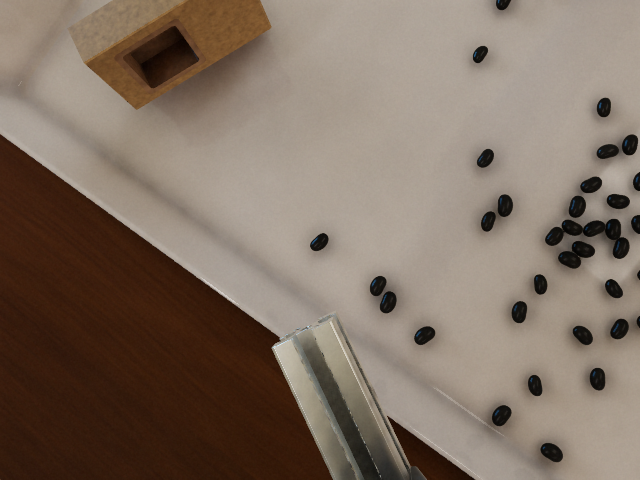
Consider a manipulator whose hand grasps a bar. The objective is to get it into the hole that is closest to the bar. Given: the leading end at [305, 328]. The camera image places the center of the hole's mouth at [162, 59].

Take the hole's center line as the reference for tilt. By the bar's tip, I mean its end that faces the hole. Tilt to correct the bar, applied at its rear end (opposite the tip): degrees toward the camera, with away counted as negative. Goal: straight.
15°
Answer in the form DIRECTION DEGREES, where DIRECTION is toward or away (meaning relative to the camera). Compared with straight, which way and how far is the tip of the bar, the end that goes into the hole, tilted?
toward 15
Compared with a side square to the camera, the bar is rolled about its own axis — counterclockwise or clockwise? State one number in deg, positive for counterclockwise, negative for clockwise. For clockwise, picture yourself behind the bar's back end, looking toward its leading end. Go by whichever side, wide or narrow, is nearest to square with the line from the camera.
11
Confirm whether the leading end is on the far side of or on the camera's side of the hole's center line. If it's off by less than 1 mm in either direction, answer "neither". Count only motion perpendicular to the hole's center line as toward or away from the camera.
Camera's side
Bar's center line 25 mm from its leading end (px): [340, 401]
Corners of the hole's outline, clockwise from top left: [121, 57], [174, 24], [200, 60], [152, 89]
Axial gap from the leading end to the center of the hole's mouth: 0.1204 m
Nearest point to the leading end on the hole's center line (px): [306, 331]
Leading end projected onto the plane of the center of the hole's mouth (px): [156, 45]
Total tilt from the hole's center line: 15°
